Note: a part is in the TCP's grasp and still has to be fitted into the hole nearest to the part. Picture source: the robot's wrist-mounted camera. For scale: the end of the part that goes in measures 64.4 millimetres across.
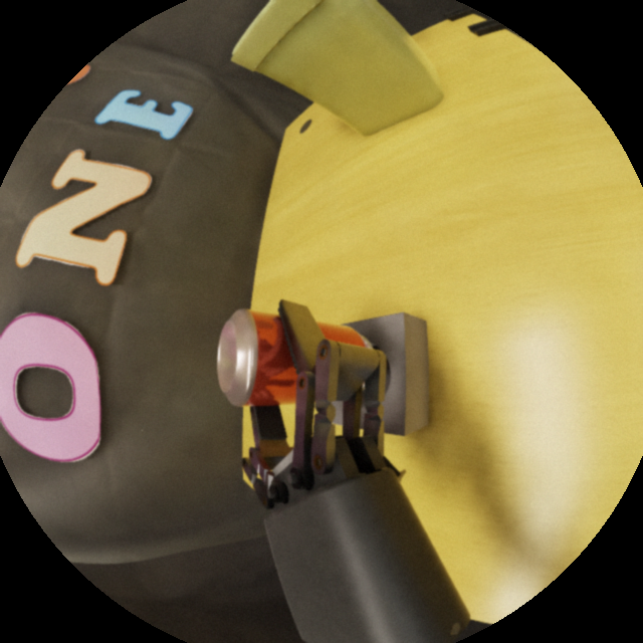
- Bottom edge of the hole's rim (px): (361, 408)
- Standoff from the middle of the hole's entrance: 0.026 m
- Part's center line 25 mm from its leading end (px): (332, 362)
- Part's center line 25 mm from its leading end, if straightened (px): (333, 362)
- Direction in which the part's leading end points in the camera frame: [0.79, 0.14, 0.60]

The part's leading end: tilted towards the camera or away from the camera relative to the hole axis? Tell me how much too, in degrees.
4° towards
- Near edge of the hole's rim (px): (390, 375)
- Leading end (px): (353, 363)
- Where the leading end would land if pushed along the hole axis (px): (370, 363)

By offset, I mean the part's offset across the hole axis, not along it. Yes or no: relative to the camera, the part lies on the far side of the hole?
No

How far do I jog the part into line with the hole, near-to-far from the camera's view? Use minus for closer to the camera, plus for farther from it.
+10 mm
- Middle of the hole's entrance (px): (362, 375)
